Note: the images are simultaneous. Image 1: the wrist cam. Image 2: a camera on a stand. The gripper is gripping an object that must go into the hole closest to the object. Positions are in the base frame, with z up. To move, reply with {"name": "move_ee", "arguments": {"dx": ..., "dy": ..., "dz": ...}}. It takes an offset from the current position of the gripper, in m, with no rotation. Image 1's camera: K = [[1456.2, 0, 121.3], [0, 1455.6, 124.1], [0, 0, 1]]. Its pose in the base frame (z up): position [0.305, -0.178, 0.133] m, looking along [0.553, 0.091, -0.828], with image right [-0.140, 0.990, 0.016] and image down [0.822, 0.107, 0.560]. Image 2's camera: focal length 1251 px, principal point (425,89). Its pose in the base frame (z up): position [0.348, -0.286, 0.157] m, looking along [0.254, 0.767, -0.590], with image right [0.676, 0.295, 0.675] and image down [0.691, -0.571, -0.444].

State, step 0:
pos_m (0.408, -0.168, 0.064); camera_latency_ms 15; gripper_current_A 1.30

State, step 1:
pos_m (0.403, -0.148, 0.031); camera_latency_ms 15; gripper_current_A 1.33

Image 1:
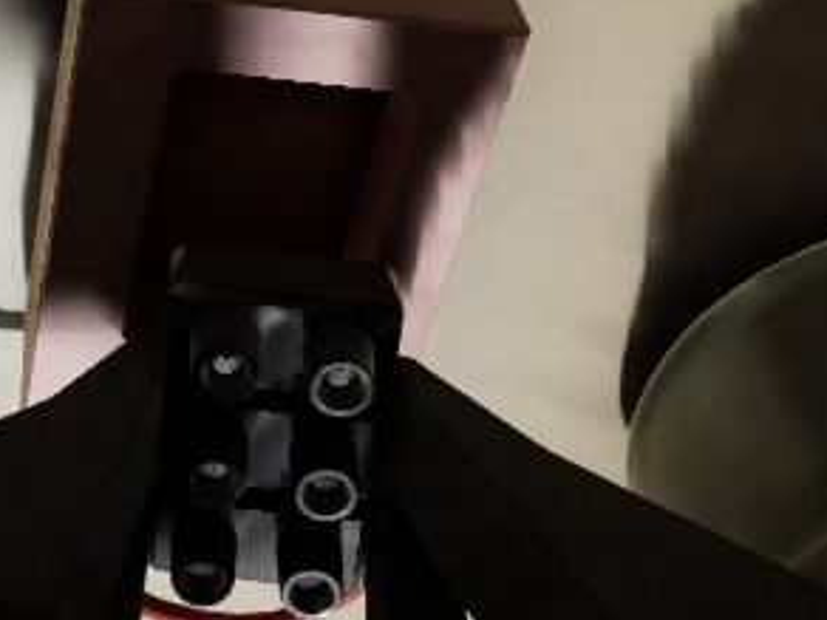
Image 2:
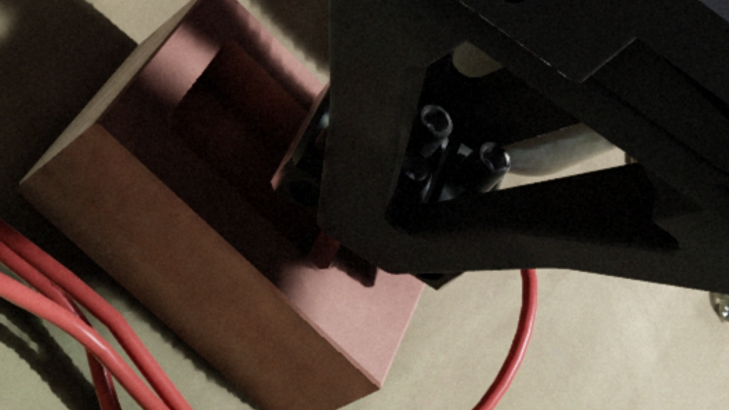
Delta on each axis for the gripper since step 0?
(-0.005, 0.020, -0.033)
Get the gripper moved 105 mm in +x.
{"name": "move_ee", "arguments": {"dx": 0.105, "dy": 0.000, "dz": 0.000}}
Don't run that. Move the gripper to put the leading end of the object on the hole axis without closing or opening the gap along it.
{"name": "move_ee", "arguments": {"dx": -0.016, "dy": -0.003, "dz": 0.000}}
